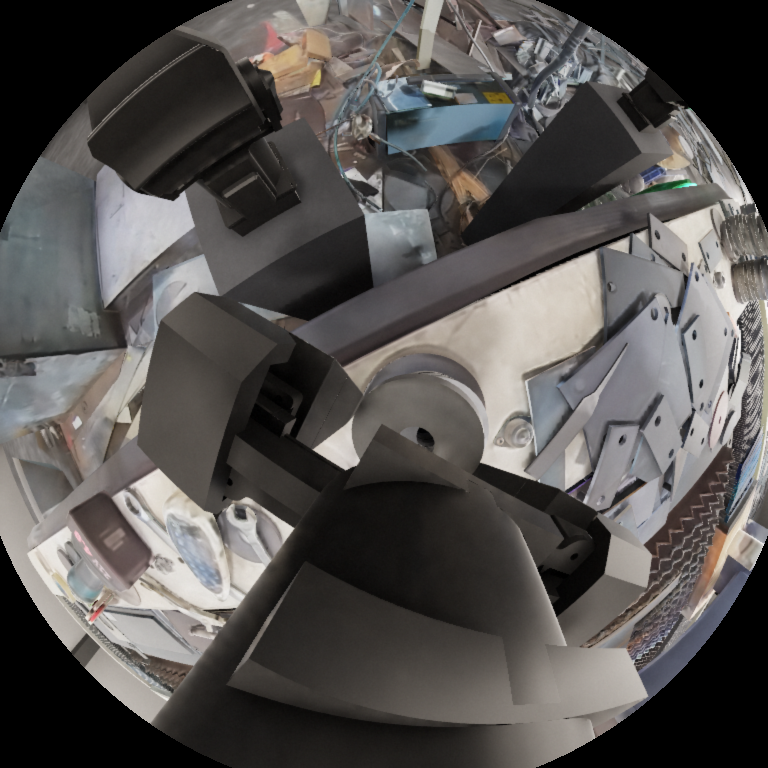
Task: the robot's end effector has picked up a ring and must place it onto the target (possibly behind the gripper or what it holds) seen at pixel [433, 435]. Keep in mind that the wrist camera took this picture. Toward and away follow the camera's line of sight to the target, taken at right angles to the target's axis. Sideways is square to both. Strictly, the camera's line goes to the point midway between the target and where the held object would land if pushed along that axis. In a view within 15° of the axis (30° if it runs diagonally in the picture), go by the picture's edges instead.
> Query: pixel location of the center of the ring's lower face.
(418, 436)
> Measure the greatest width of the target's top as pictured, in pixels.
117
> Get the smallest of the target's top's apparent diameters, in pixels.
108
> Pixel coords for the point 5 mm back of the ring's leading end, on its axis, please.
(416, 440)
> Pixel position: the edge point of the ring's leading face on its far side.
(443, 484)
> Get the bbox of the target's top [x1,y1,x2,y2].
[374, 376, 488, 487]
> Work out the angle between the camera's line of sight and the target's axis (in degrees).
22
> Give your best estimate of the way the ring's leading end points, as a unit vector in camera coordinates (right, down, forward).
[0.27, -0.33, 0.90]
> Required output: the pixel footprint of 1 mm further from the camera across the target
1.5
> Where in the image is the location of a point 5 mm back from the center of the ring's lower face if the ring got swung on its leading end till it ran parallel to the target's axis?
(419, 438)
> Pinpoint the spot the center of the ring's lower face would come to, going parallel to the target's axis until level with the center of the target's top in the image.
(414, 427)
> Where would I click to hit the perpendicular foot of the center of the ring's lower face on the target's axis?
(438, 444)
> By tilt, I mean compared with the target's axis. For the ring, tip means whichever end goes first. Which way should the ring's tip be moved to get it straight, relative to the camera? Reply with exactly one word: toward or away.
away
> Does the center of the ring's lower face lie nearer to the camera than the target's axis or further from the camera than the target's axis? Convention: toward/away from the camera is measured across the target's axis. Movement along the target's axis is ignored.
nearer
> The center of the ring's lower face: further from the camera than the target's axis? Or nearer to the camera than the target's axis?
nearer
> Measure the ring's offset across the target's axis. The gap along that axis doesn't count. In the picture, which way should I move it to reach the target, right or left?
right
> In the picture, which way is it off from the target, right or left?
left
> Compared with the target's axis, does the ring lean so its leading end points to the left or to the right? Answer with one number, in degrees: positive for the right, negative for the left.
+20
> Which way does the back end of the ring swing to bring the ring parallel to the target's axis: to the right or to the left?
right
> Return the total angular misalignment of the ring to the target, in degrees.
20
